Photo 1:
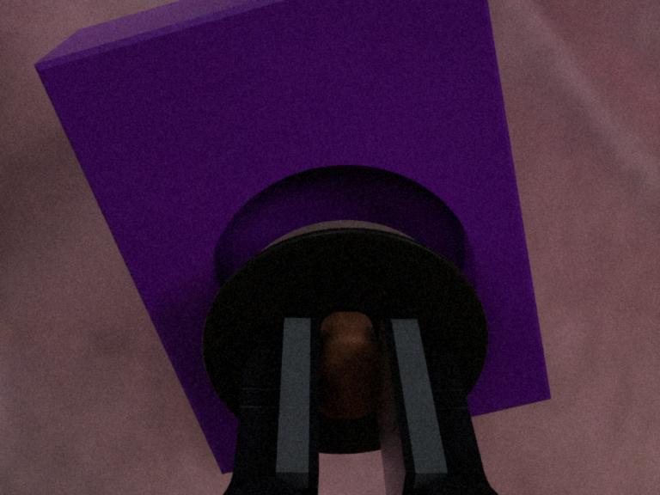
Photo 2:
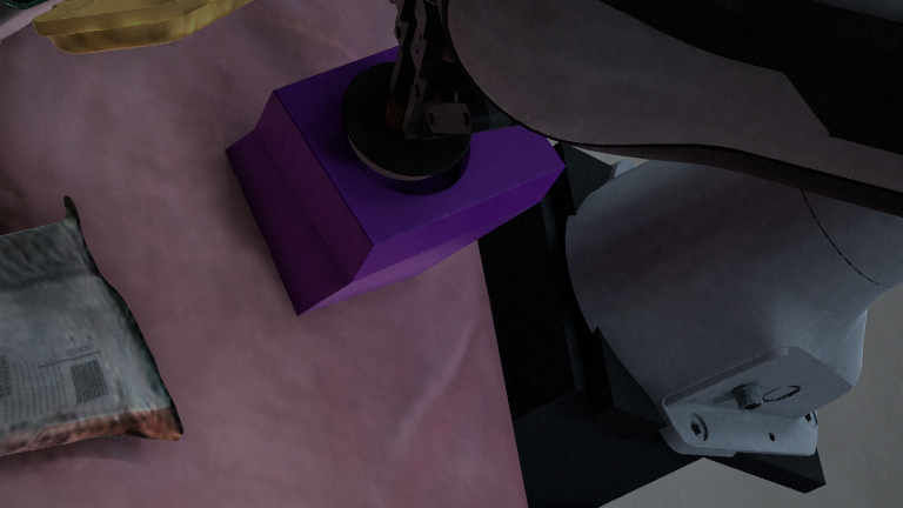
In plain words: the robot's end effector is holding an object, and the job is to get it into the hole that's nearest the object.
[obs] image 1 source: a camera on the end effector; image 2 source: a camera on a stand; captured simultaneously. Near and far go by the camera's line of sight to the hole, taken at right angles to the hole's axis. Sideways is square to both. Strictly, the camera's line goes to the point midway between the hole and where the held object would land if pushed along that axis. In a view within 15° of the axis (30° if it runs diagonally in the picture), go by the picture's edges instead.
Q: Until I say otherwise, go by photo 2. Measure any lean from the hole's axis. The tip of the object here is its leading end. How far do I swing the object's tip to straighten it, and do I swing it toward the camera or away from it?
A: 2.1°, toward the camera

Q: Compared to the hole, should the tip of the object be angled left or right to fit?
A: Left.

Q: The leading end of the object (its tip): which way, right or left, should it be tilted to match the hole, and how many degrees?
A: Left, 3.0°

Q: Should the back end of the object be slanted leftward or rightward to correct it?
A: It should be slanted rightward.

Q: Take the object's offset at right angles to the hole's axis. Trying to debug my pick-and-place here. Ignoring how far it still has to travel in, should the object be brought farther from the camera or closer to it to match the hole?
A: Farther

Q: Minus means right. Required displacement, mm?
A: -3.3 mm
